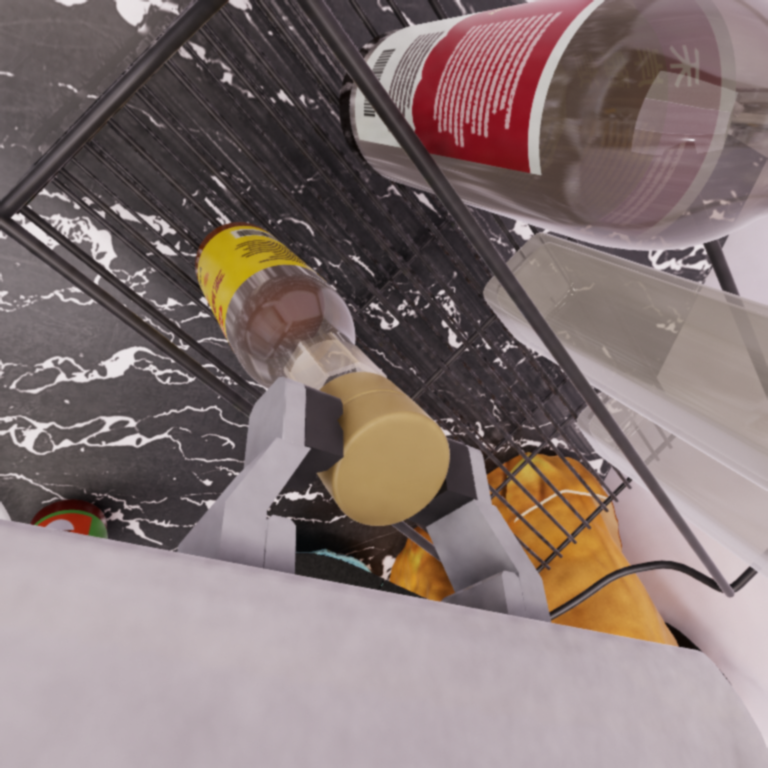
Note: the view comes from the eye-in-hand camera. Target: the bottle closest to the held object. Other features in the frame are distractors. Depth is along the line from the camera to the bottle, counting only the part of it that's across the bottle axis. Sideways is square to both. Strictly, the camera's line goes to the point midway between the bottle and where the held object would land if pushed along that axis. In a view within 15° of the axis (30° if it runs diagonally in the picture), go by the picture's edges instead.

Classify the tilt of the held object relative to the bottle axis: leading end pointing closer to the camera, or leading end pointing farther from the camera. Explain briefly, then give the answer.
If it were straight, the held object would be seen about 35° from end-on
It's seen about 33° from end-on
Its tail end leans 35 - 33 = 2° closer to the camera, so its leading end points farther from the camera
Final answer: farther
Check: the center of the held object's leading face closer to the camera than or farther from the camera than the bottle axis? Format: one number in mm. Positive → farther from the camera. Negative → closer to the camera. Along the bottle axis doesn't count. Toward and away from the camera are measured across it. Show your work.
Leading end at (353, 423), bottle at (350, 404)
Gap along the axis ≈ 2.8 mm
Pushed straight on, it lands at (350, 418)
Its miss has a component of 11.2 px farther from the camera
Scale that way ≈ 3.15 px/mm
Offset = 11.2 / 3.15 = 3.6 mm
Final answer: 3.6
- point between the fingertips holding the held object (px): (371, 422)
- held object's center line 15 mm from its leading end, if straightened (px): (375, 452)
